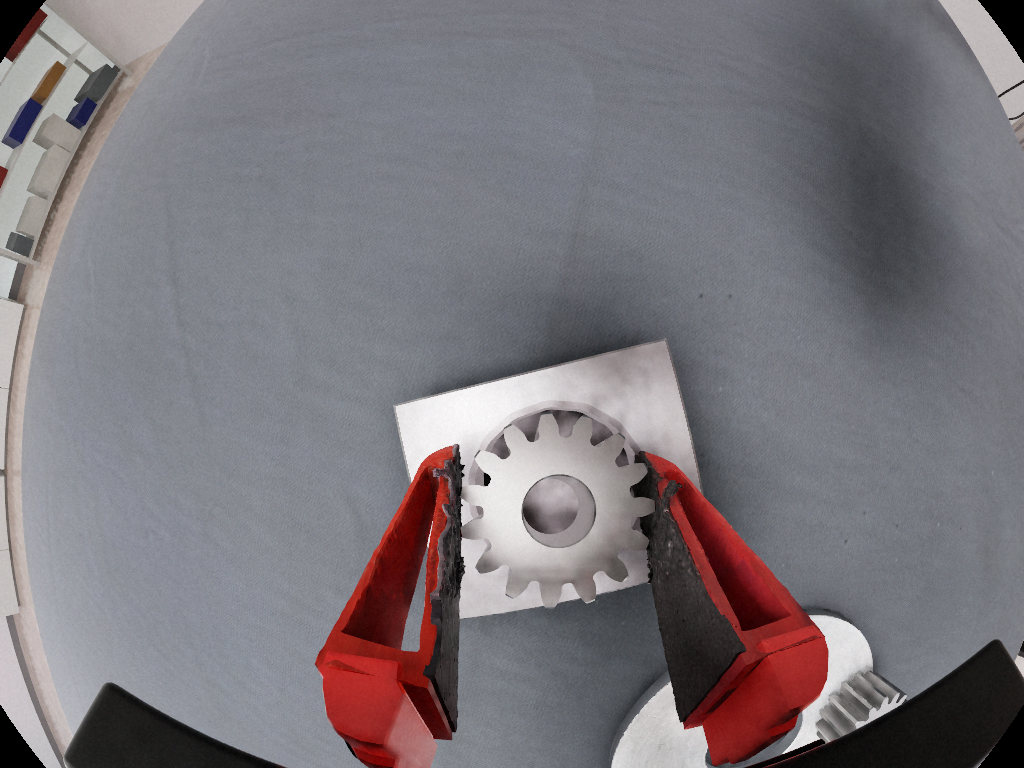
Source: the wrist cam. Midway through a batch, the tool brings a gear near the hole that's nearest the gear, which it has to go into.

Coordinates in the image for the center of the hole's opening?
(558, 491)
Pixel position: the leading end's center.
(550, 506)
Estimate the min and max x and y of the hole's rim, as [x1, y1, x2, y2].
[475, 407, 641, 571]
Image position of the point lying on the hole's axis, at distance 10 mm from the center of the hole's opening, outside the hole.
(559, 497)
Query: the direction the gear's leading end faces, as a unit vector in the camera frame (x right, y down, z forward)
[0.02, 0.25, 0.97]
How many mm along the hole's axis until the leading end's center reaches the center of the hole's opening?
Hard to tell when looking along the axis: probably 2 to 15 mm. A look from the side would help.
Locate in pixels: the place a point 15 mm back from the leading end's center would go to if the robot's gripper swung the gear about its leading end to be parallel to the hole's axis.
(550, 518)
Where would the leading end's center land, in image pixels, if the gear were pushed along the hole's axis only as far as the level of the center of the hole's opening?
(550, 503)
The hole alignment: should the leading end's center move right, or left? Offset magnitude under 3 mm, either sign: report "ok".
ok
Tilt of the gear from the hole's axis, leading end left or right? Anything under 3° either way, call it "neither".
Left
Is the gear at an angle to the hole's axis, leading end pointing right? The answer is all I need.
No
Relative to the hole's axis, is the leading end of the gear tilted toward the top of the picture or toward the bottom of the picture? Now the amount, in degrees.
8.5° down
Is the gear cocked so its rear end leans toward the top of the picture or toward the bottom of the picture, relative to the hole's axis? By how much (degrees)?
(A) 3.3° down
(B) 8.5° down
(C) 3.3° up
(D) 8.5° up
D
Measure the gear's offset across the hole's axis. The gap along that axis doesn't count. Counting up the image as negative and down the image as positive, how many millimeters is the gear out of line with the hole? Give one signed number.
+3.4 mm
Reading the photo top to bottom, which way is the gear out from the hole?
Toward the bottom
